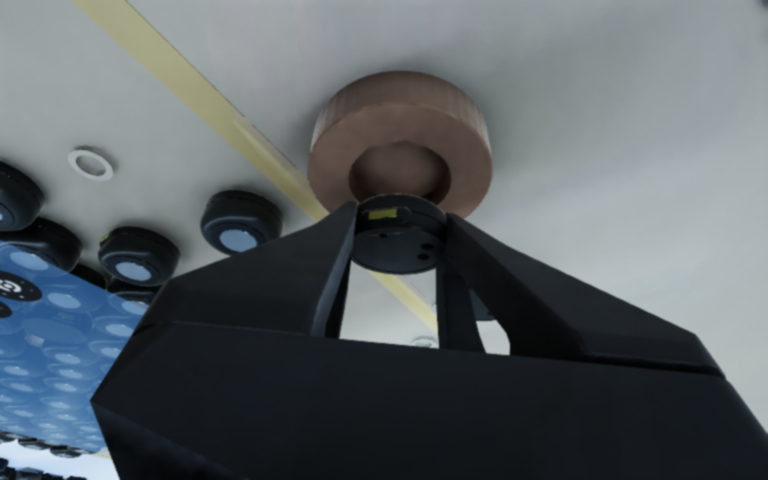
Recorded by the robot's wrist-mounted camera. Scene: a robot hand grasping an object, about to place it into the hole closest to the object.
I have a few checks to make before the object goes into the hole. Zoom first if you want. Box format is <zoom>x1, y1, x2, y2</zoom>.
<zoom>330, 140, 500, 310</zoom>
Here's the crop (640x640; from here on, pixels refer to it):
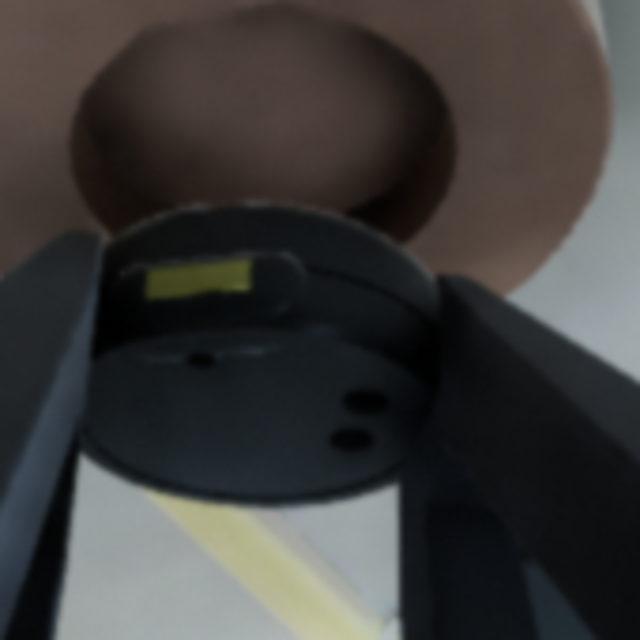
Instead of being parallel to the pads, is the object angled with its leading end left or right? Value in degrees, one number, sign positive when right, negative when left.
0
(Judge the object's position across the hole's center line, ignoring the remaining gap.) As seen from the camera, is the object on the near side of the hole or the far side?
far
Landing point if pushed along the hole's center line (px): [260, 177]
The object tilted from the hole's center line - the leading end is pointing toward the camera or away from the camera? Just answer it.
Toward
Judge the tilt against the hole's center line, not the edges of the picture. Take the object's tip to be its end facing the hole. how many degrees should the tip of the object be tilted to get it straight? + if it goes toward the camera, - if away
-9°
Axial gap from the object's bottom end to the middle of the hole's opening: 11 mm
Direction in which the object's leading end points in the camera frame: [0.06, -0.87, 0.48]
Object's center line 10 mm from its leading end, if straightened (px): [256, 383]
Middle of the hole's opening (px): [261, 157]
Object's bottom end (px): [258, 282]
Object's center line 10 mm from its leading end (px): [252, 395]
